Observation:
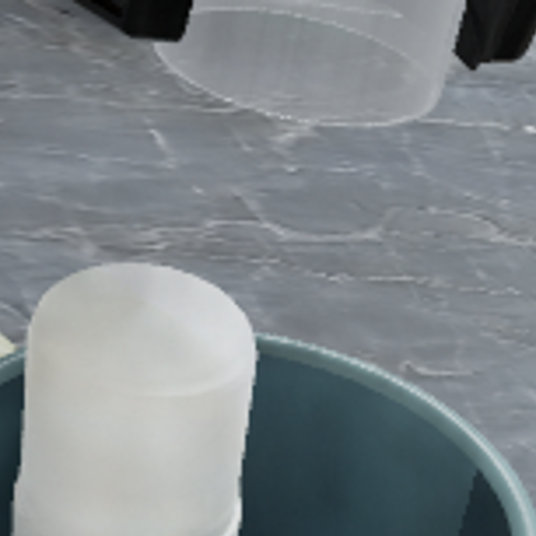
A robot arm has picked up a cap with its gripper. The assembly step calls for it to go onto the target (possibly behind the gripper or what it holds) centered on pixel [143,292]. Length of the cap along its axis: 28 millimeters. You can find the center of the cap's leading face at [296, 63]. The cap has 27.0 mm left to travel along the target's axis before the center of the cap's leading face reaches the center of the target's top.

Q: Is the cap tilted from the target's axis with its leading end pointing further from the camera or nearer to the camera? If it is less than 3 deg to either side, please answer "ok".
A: ok
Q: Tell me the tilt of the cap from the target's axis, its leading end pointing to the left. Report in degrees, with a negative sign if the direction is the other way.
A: 4
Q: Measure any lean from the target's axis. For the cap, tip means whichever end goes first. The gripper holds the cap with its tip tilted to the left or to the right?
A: The tip is tilted to the left.
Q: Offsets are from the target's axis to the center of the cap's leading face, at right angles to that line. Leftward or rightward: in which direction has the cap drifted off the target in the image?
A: Rightward
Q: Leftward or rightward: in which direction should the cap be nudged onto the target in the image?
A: Leftward
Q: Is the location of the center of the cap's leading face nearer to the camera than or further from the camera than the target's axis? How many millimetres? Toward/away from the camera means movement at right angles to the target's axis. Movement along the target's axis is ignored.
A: nearer, 4.6 mm
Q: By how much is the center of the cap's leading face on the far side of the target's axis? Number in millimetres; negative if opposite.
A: -4.6
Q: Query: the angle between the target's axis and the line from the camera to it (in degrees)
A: 60 deg
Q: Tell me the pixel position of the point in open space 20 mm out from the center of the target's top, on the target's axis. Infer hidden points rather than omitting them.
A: [161, 102]
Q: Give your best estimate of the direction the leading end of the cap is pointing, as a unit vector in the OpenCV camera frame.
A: [-0.17, 0.77, 0.62]
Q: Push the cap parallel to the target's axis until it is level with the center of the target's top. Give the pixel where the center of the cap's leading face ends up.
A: [257, 331]
